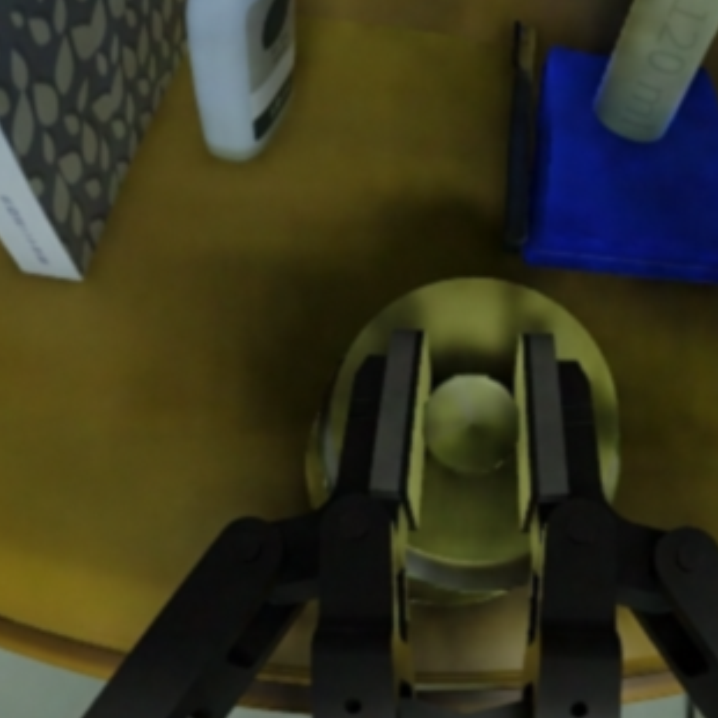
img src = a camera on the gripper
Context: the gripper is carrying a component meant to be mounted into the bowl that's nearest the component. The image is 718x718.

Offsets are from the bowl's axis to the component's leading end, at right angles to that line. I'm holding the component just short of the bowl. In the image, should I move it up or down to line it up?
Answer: up
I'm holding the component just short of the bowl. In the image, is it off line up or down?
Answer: down
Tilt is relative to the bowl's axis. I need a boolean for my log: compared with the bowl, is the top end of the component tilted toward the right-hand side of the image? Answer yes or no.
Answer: no
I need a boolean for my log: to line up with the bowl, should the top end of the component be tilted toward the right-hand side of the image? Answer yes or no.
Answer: yes
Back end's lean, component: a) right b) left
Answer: b
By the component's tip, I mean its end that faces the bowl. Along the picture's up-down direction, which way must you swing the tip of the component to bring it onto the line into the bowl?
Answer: Downward
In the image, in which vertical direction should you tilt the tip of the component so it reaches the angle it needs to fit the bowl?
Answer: Down
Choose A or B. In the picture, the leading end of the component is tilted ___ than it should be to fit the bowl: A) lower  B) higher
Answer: B
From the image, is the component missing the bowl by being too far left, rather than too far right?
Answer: Yes
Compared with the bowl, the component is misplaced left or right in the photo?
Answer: Left
